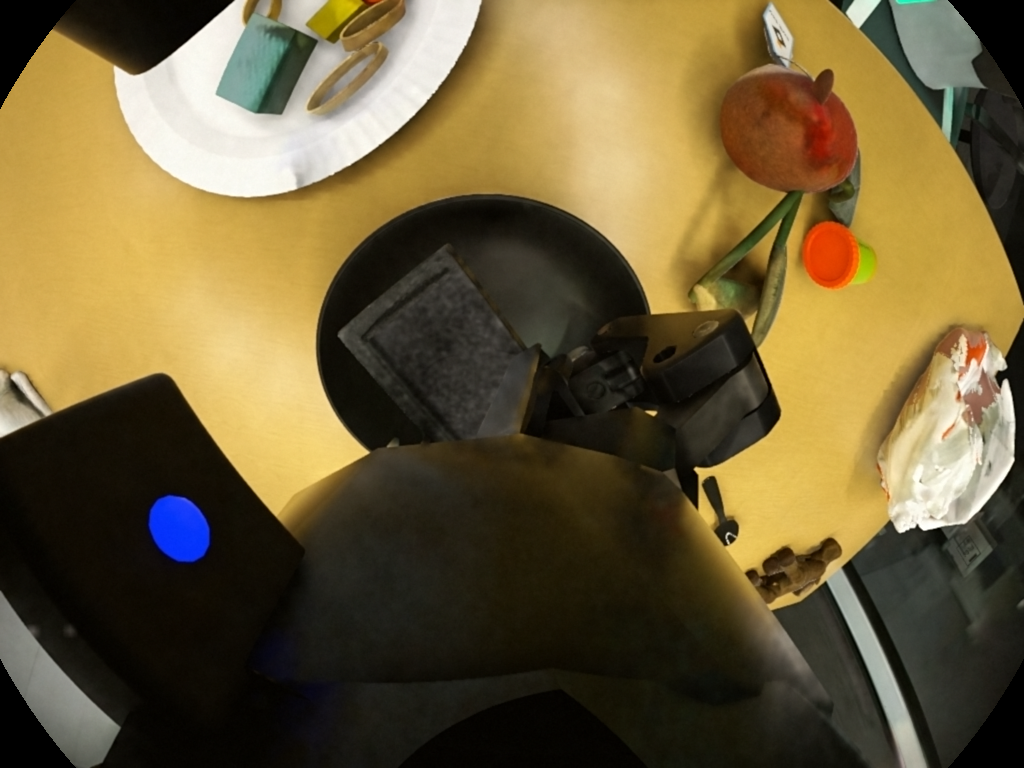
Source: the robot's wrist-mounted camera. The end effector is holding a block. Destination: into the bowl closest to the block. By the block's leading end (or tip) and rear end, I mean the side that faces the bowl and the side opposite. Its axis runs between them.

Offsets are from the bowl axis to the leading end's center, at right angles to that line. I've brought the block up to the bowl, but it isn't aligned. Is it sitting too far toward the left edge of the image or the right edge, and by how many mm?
The right edge, 1.1 mm
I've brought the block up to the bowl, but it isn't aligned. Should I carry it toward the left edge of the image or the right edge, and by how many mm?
The left edge, 1.1 mm
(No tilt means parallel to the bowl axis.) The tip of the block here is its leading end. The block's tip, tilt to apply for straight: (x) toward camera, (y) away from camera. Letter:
x
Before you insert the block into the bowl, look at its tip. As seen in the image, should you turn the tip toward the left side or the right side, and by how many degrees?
The right side, 2 degrees
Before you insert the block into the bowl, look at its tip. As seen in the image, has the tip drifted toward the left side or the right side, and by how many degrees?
The left side, 2 degrees
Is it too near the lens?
Yes
